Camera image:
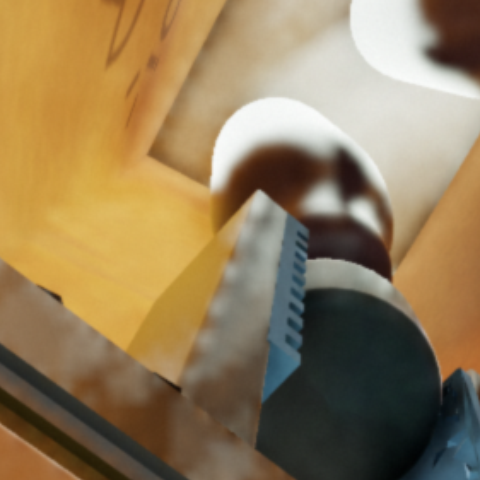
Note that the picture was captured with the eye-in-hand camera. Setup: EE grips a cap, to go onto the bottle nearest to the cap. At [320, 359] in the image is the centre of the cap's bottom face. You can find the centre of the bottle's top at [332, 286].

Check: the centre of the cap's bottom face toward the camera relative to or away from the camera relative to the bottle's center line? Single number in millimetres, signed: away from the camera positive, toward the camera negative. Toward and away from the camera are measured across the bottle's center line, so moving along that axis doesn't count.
-3.2
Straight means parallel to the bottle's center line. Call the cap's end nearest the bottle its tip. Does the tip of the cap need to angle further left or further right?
Further left
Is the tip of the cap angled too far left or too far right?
Too far right
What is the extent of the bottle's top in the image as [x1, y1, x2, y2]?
[278, 234, 385, 337]
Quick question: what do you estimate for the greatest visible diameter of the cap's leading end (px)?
212 px
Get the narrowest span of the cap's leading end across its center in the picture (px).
196 px
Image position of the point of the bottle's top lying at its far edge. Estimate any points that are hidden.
[350, 334]
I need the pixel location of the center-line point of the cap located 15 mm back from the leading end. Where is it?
[327, 405]
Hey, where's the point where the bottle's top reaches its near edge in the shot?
[314, 237]
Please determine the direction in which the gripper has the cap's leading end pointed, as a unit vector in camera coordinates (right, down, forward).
[-0.13, -0.20, 0.97]
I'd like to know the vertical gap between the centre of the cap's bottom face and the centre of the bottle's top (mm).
38.4 mm
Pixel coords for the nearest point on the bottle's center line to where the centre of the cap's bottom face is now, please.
[366, 361]
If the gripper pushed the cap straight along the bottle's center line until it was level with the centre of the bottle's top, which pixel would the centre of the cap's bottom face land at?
[296, 283]
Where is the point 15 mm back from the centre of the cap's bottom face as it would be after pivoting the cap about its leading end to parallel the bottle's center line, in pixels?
[333, 402]
